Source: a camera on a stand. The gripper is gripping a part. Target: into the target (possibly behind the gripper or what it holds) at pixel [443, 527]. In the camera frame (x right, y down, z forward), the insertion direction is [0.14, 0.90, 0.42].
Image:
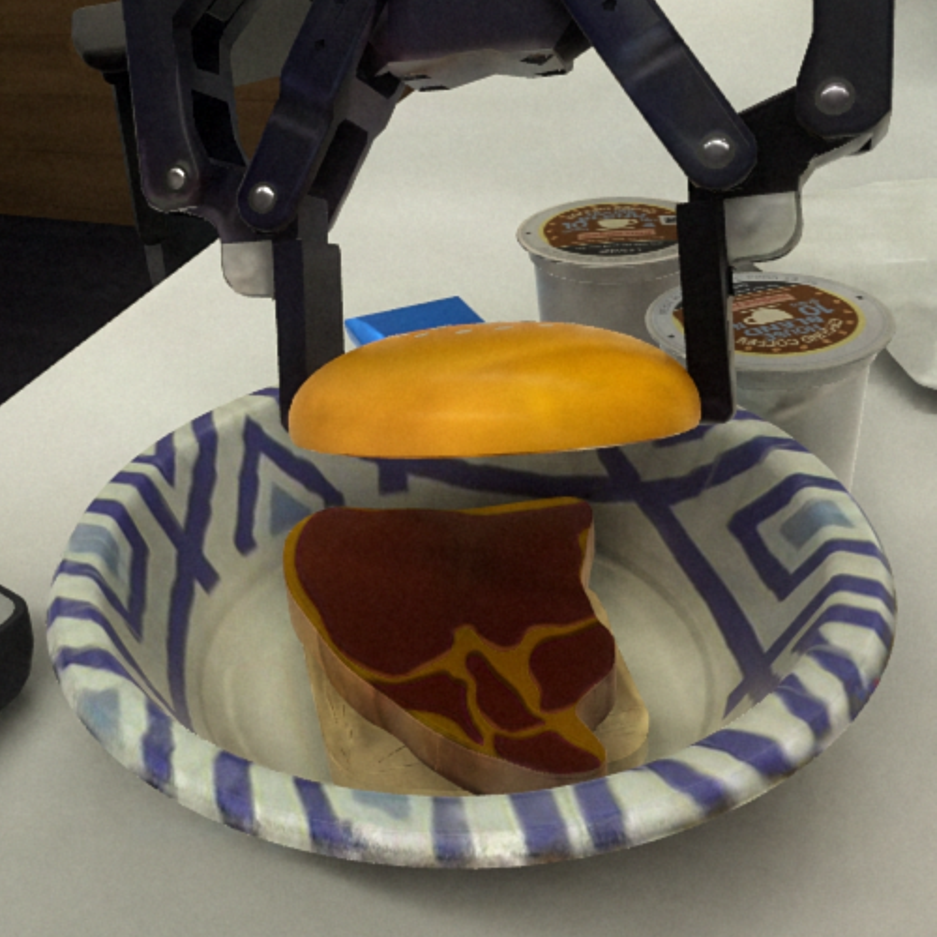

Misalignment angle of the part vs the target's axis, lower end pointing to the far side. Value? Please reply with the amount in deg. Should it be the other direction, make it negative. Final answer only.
-23.9

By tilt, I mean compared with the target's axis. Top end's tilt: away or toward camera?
away

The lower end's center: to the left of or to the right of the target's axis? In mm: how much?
9.3 mm right

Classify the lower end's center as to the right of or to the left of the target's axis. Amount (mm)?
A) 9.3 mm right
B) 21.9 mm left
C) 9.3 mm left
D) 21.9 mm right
A

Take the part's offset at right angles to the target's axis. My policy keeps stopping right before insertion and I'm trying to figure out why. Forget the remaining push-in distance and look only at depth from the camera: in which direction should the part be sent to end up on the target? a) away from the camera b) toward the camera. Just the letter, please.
a

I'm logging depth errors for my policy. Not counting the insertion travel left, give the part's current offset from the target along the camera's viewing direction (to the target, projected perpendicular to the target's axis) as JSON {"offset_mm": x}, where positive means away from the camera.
{"offset_mm": -1.0}
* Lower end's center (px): [488, 434]
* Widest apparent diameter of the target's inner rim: 737 px
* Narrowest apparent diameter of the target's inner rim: 427 px
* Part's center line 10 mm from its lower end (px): [485, 377]
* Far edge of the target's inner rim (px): [437, 364]
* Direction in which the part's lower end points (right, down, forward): [0.07, 1.00, 0.03]
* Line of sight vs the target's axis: 55.9°
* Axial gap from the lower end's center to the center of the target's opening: 20.0 mm
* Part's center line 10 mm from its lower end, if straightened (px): [486, 384]
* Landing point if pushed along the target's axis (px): [494, 528]
